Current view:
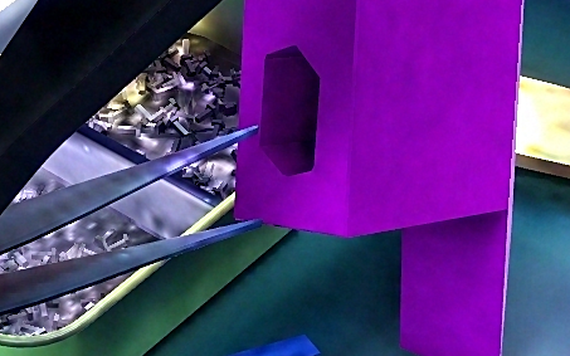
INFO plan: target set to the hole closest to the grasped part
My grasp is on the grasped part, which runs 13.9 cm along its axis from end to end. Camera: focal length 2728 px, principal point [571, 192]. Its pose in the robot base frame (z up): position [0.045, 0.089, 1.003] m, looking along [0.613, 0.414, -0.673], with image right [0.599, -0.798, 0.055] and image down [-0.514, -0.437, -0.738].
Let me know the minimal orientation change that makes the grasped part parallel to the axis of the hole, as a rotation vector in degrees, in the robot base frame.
[0, 8, -1]

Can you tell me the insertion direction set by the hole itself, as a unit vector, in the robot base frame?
[0.87, 0.00, -0.49]

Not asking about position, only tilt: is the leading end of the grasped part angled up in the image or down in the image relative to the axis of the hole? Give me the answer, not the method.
Up

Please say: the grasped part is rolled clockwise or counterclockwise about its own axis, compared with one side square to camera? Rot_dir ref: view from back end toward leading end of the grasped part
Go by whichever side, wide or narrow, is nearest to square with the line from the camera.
Clockwise

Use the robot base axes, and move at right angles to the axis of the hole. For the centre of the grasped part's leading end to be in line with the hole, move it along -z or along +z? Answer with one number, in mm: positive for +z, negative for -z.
+8.6

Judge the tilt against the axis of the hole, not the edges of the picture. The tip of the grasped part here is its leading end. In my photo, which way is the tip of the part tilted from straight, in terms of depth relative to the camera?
Toward the camera

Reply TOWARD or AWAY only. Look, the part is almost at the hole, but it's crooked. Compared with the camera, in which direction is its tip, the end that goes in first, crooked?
TOWARD

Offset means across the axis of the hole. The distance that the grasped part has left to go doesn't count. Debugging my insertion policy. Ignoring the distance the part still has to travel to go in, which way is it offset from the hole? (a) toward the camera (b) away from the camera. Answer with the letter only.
b

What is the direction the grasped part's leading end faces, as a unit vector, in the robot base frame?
[0.93, 0.01, -0.37]
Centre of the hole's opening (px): [289, 110]
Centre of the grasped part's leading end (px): [259, 175]
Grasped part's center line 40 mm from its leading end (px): [66, 239]
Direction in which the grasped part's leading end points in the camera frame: [0.53, -0.21, 0.82]
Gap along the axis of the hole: 2.1 mm
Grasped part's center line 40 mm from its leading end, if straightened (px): [73, 201]
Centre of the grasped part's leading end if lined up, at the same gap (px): [280, 111]
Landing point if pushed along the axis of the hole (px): [268, 174]
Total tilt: 8°
